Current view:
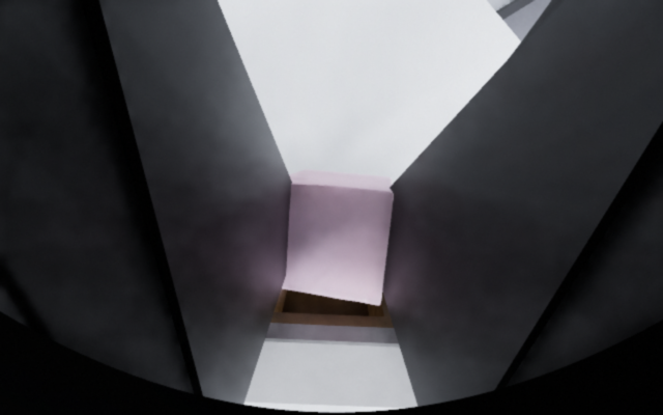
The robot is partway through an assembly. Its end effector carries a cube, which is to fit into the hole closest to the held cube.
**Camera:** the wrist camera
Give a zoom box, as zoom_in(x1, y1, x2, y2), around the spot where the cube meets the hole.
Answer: zoom_in(190, 120, 450, 380)
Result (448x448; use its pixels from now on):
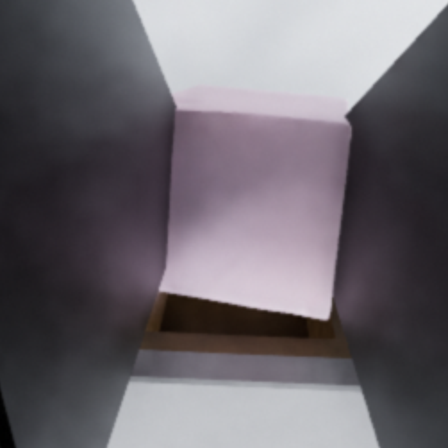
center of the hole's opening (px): [239, 272]
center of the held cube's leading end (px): [246, 260]
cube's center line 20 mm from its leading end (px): [254, 170]
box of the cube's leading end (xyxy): [136, 218, 330, 323]
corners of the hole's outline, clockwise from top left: [168, 223], [311, 231], [337, 339], [137, 330]
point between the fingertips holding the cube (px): [245, 169]
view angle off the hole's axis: 52°
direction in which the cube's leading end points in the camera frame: [-0.07, 0.96, 0.25]
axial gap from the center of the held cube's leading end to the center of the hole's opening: 3.5 mm
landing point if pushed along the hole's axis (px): [245, 274]
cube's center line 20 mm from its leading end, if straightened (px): [252, 175]
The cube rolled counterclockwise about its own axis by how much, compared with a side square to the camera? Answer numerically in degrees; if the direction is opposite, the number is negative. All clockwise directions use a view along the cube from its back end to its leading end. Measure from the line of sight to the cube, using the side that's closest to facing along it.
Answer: -8
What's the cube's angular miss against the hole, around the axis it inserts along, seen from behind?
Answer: 11 degrees clockwise
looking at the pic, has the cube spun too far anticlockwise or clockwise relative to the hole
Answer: clockwise
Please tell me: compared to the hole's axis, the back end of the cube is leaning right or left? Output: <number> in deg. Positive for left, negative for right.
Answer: -1
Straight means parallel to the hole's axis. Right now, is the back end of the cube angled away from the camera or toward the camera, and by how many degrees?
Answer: Away from the camera, 9 degrees
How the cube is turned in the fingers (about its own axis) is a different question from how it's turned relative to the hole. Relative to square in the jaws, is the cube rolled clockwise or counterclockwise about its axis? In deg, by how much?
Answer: 11° clockwise
